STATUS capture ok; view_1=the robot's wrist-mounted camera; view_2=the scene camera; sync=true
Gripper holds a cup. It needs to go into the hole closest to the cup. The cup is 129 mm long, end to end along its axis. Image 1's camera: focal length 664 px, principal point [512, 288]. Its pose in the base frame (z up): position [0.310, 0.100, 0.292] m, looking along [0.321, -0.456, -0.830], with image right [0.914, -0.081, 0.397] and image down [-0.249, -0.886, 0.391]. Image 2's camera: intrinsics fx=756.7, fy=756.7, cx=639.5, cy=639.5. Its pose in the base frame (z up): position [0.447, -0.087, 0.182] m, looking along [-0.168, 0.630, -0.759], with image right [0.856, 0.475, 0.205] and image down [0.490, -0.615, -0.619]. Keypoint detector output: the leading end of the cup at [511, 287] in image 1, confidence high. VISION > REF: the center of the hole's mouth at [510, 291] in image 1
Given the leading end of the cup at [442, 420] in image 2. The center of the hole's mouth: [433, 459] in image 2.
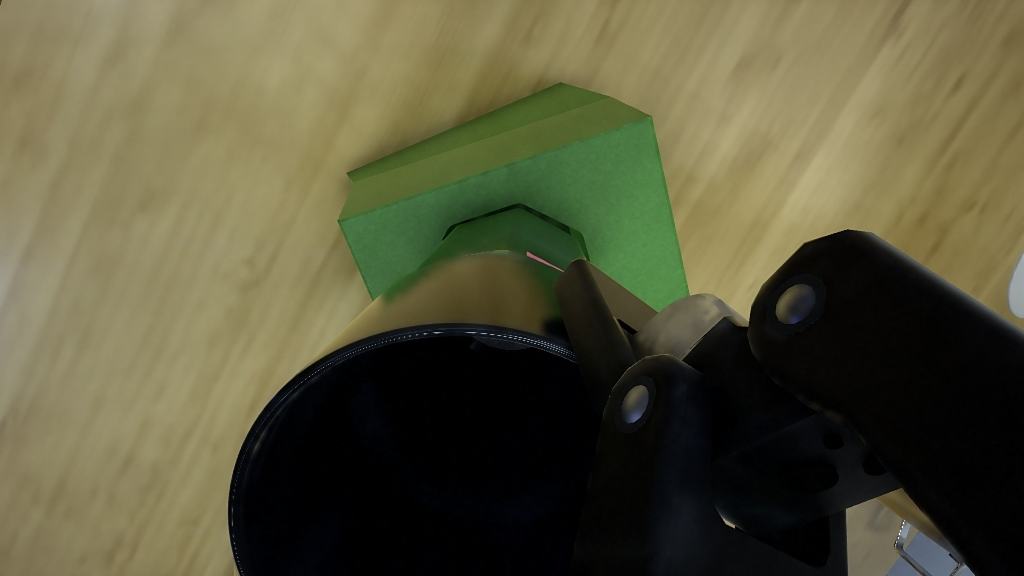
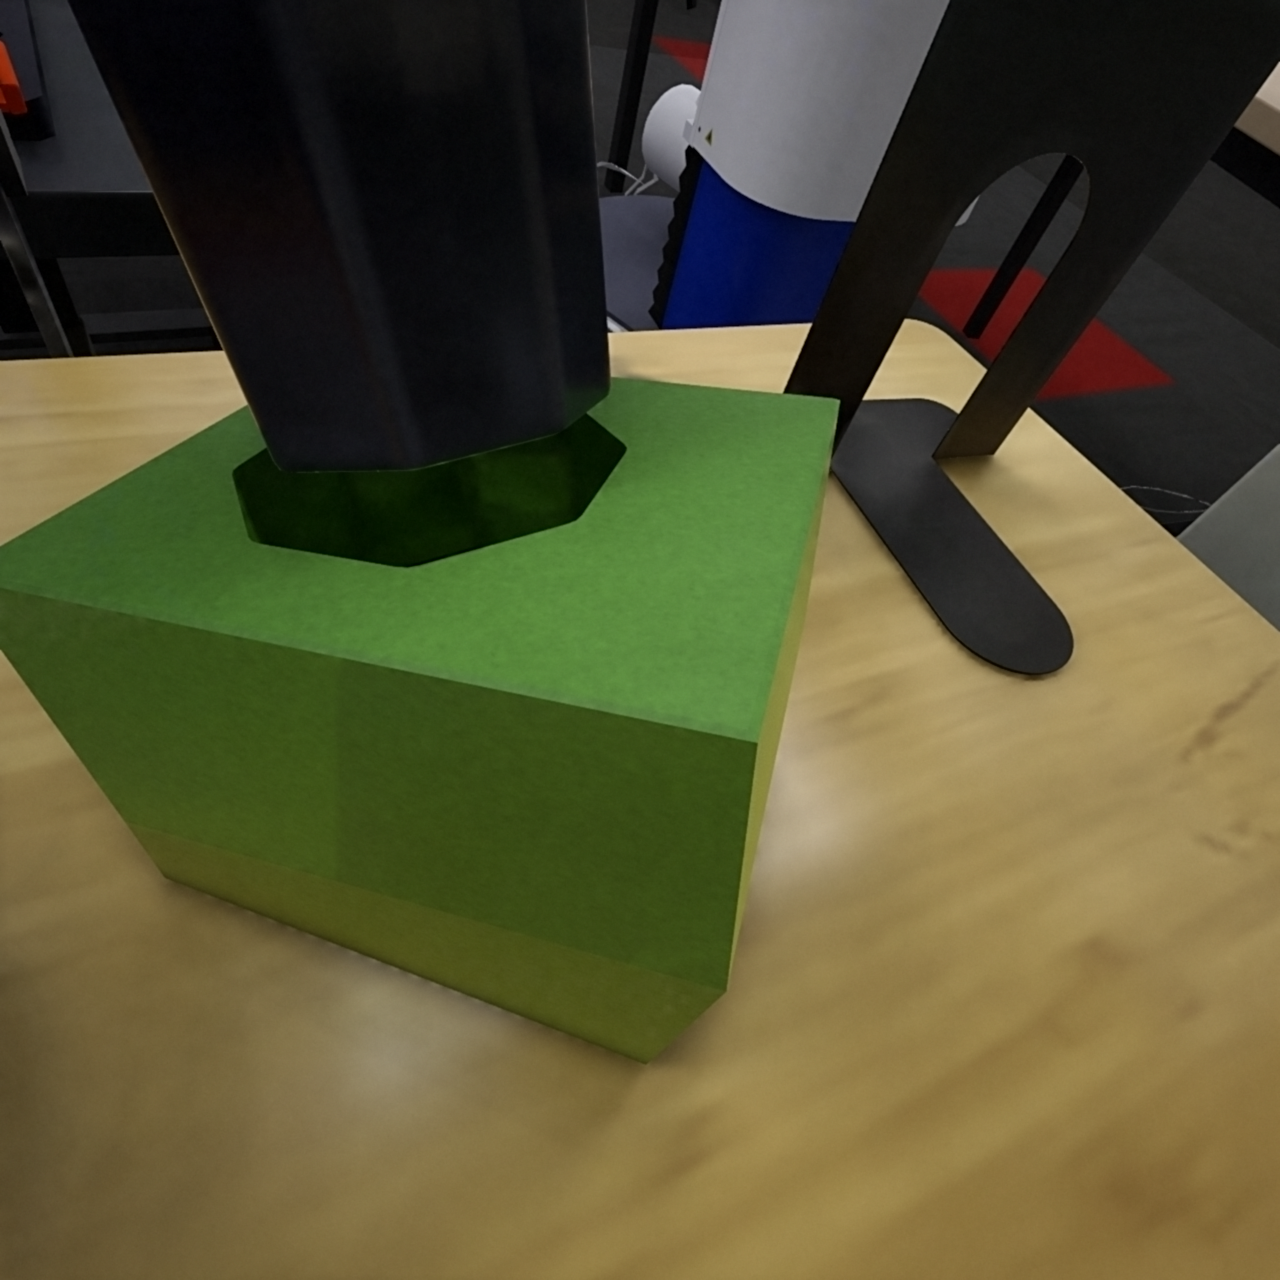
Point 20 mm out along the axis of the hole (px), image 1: [517, 315]
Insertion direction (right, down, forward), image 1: [-0.12, -0.38, 0.92]
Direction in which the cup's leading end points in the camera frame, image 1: [0.05, -0.32, 0.94]
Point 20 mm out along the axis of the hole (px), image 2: [408, 333]
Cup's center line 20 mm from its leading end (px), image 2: [408, 286]
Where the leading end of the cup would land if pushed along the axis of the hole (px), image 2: [447, 450]
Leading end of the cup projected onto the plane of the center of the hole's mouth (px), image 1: [509, 281]
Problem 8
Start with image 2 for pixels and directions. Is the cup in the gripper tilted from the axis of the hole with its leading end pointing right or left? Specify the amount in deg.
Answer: Right, 3°
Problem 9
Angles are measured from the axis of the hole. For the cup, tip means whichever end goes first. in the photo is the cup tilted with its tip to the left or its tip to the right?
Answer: right
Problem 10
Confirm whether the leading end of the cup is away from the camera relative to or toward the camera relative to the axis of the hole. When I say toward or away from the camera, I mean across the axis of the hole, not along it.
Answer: Away
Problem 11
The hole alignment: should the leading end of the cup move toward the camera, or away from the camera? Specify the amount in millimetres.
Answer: Toward, 2.5 mm
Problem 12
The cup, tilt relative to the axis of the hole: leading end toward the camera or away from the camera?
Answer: Toward
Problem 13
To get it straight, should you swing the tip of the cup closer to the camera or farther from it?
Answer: farther
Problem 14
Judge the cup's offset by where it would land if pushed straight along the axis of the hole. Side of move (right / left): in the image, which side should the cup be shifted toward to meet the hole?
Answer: Left
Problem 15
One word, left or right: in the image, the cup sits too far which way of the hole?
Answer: right
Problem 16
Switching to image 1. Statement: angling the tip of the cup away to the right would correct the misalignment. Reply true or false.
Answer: false
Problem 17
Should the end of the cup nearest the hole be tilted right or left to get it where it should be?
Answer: left
